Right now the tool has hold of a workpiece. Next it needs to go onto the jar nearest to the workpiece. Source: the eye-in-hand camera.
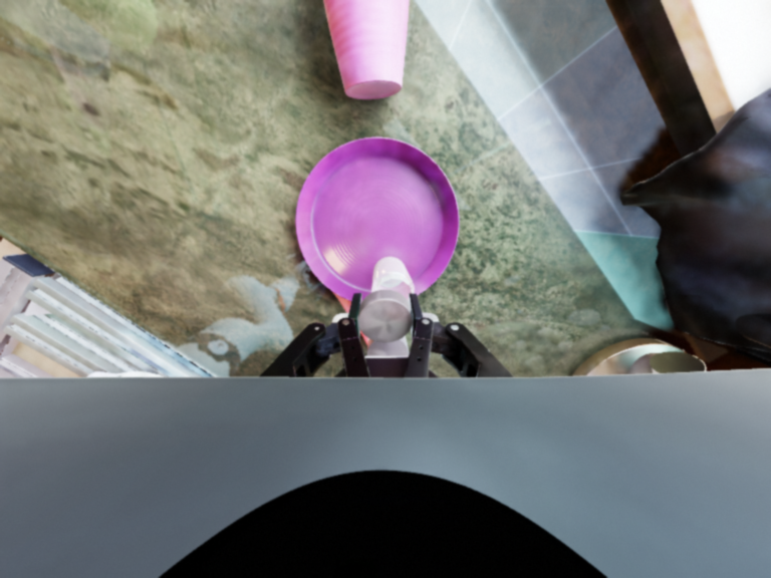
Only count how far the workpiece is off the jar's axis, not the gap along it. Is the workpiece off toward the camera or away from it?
away
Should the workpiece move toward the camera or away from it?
toward
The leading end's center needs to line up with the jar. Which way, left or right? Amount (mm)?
right, 9.3 mm
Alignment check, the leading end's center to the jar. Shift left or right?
right
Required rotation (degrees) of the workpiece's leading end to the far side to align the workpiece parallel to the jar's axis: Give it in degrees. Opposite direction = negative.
10.7
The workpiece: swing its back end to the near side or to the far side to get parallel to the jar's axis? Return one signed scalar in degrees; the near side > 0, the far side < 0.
10.7
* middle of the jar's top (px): (394, 296)
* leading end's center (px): (385, 311)
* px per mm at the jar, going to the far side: 1.0
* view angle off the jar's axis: 20.7 degrees
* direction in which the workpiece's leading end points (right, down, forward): [-0.01, -0.49, 0.87]
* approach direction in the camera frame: [-0.03, -0.32, 0.95]
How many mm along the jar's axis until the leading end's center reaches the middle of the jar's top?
Hard to tell at this size: about 13 to 35 mm. A closer look would help.
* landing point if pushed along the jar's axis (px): (384, 301)
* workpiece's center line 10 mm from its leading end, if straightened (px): (385, 316)
